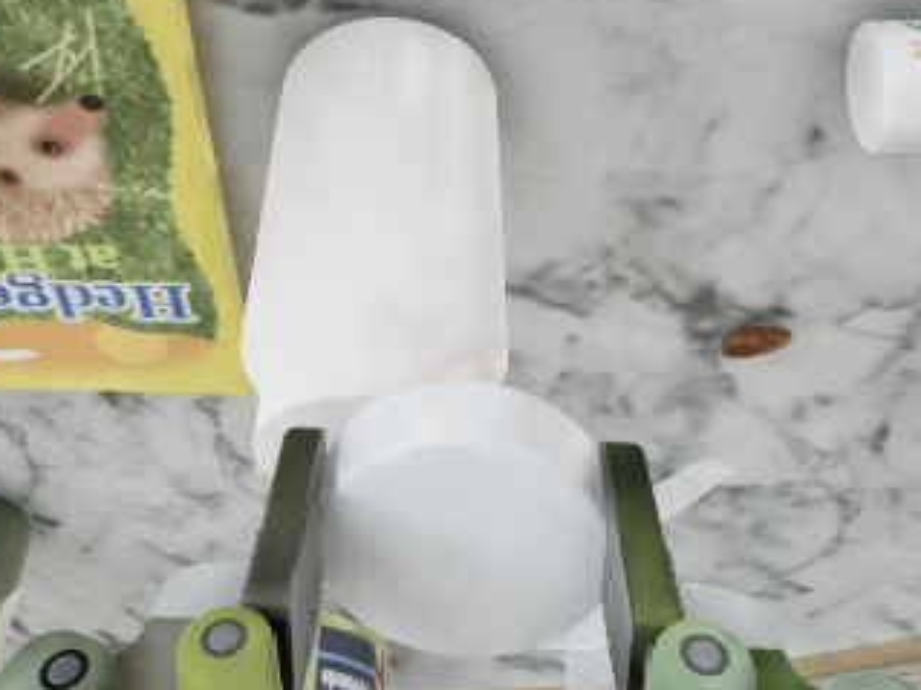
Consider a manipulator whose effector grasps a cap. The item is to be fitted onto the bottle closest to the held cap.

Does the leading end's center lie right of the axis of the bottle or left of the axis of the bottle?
right

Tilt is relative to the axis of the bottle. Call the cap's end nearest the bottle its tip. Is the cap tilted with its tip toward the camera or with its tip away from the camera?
It's tilted 17° with its tip away from the camera.

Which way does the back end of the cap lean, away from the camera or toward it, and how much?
Toward the camera, 17 degrees.

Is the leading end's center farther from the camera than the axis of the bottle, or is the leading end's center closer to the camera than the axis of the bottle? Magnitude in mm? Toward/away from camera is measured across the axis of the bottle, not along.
closer, 9 mm

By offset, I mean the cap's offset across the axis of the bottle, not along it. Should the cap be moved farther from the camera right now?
Yes

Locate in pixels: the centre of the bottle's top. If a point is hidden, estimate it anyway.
(367, 458)

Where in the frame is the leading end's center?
(463, 490)

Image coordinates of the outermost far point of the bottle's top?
(369, 512)

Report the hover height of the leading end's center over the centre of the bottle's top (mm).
10 mm

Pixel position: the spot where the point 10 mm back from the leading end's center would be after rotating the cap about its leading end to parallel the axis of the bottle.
(464, 551)

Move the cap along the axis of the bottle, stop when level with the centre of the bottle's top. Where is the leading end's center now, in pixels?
(463, 437)
